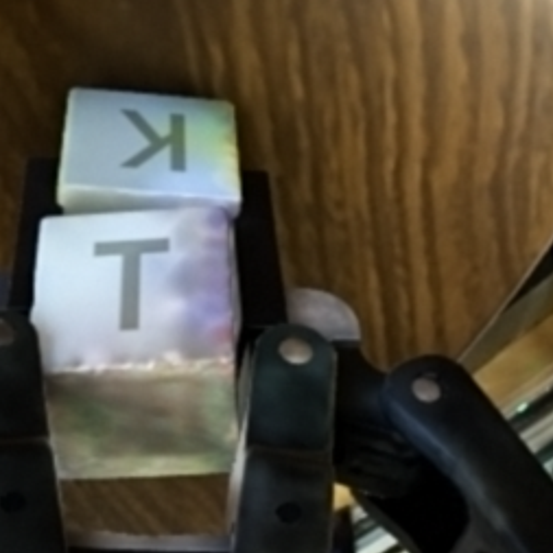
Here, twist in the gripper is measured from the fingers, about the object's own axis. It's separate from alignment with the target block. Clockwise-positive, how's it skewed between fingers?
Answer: -10°

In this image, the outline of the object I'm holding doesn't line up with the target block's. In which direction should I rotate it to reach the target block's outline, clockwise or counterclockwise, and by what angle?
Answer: Clockwise, 10°.

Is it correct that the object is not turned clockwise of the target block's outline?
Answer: Yes

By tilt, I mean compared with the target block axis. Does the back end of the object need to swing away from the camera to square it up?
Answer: No

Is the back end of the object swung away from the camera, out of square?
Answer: Yes
